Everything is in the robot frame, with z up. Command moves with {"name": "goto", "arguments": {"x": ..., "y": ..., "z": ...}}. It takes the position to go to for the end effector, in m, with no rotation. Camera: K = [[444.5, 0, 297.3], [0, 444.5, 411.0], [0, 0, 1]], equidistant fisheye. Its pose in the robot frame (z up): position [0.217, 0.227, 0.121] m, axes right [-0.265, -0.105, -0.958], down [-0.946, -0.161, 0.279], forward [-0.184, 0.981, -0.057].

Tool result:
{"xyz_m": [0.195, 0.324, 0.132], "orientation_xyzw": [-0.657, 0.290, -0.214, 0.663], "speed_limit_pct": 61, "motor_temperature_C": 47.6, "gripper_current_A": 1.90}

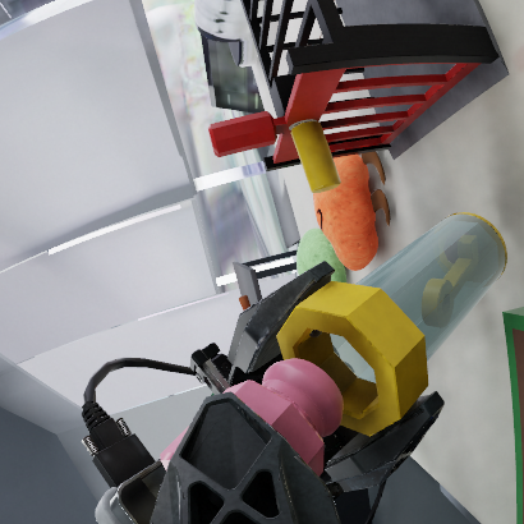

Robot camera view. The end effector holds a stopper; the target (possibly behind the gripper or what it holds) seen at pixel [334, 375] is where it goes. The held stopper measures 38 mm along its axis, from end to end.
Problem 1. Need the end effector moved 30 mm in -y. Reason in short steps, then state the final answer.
Now at [0.195, 0.324, 0.132]
Move by [0.000, -0.030, 0.000]
x: 0.195 + 0.000 = 0.195
y: 0.324 - 0.030 = 0.294
z: 0.132 + 0.000 = 0.132
=> {"name": "goto", "arguments": {"x": 0.195, "y": 0.294, "z": 0.132}}
